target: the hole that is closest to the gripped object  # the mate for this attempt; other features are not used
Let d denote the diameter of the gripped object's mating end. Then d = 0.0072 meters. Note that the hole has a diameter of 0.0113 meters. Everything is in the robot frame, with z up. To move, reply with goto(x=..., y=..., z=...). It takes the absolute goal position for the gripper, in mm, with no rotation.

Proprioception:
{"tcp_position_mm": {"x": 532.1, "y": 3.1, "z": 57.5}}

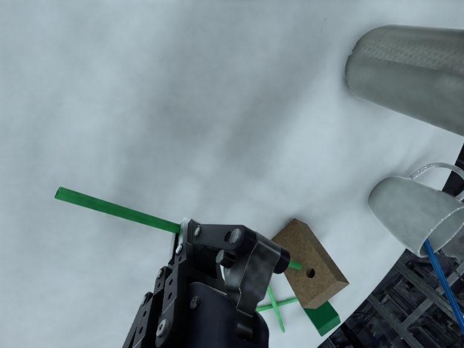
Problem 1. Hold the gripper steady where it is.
goto(x=532.1, y=3.1, z=57.5)
